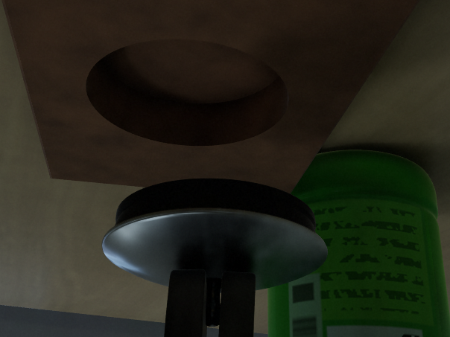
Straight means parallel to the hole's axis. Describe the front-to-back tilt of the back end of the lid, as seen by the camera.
Leaning toward the camera

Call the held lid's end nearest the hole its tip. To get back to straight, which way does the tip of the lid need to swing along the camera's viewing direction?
Toward the camera

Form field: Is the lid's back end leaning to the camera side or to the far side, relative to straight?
The back end leans 3° to the camera side.

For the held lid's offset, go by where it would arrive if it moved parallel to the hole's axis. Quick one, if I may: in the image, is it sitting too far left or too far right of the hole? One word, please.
right

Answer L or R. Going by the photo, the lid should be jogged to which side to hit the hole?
L

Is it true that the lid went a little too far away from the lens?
No

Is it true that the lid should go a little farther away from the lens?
Yes
